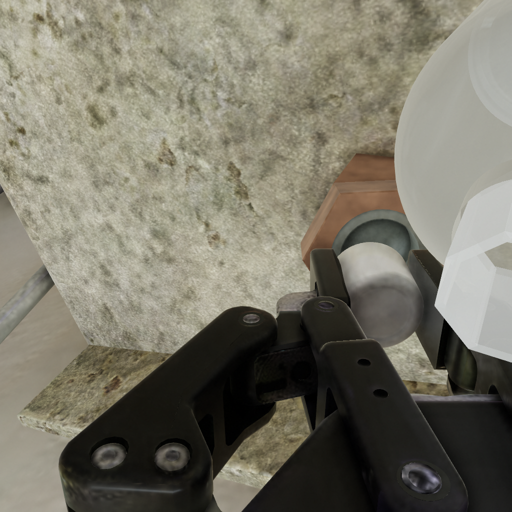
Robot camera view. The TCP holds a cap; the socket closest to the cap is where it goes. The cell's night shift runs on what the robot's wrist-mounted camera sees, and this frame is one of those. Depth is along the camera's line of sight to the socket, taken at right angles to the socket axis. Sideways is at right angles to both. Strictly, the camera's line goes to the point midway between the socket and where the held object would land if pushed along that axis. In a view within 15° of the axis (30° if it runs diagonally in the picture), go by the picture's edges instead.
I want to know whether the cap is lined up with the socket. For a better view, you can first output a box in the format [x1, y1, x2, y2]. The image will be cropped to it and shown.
[260, 180, 460, 380]
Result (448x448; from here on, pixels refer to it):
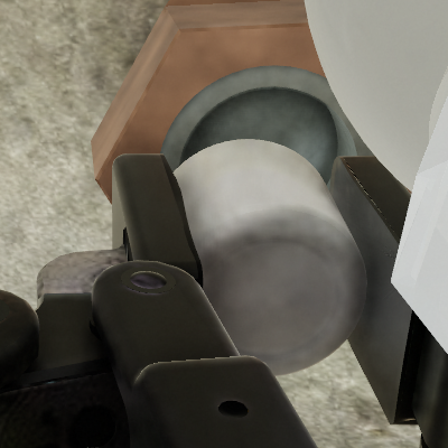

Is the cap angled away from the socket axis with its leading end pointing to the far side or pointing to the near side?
near side

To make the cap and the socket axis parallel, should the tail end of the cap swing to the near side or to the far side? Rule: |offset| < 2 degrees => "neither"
near side

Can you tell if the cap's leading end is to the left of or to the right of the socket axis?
left

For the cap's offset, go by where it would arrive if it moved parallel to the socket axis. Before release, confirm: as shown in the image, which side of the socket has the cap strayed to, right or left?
Left

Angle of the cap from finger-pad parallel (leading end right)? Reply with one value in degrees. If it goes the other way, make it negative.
2

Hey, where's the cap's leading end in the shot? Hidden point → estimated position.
(241, 220)

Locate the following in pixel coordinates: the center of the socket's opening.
(267, 173)

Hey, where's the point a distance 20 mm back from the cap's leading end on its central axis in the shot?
(265, 284)

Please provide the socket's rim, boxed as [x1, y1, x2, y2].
[178, 87, 358, 256]

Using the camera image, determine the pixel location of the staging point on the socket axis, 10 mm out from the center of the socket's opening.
(278, 191)

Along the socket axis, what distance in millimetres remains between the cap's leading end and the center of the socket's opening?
23 mm

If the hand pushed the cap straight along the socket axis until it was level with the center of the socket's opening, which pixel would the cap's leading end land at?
(220, 175)

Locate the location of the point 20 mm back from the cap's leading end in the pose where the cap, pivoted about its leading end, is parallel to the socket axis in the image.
(264, 269)
